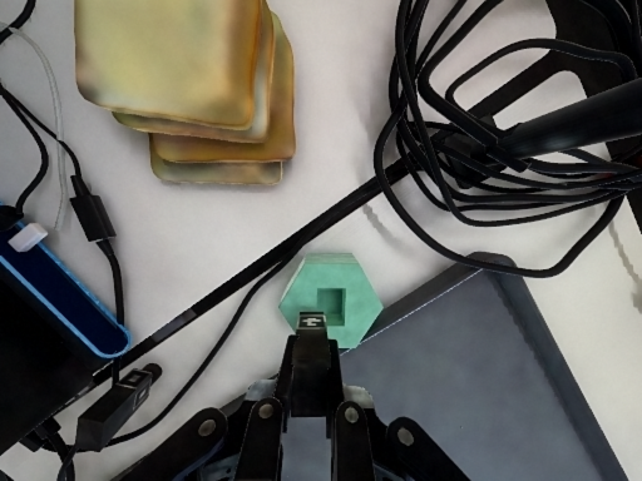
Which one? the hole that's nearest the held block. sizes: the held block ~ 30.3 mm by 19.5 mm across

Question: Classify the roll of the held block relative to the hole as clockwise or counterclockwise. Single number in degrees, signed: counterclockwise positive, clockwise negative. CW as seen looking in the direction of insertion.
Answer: -1
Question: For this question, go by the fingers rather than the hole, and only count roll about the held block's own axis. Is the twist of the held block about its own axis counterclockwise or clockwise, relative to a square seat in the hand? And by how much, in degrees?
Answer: 3° counterclockwise
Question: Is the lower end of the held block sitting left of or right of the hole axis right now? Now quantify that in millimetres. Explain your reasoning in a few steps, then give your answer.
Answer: Leading end at [311, 323], hole at [331, 307]
Gap along the axis ≈ 12.1 mm
Pushed straight in, it lands at [312, 315]
Its miss has a component of 19.4 px left
Scale that way ≈ 1.15 px/mm
Offset = 19.4 / 1.15 = 16.9 mm
Answer: 16.9 mm left
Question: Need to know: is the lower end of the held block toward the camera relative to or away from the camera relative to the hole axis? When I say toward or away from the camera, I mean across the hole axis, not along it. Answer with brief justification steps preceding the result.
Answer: Leading end at [311, 323], hole at [331, 307]
Gap along the axis ≈ 12.1 mm
Pushed straight in, it lands at [312, 315]
Its miss has a component of 7.0 px away from the camera
Scale that way ≈ 1.06 px/mm
Offset = 7.0 / 1.06 = 6.6 mm
Answer: Away
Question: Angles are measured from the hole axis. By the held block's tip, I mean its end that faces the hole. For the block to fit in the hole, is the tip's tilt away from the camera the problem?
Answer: Yes
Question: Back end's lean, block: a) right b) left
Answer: a
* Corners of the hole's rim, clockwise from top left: [317, 288], [345, 288], [344, 326], [316, 326]
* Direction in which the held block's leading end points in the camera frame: [-0.04, -0.06, 1.00]
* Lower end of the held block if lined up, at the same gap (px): [332, 315]
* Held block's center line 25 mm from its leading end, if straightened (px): [310, 344]
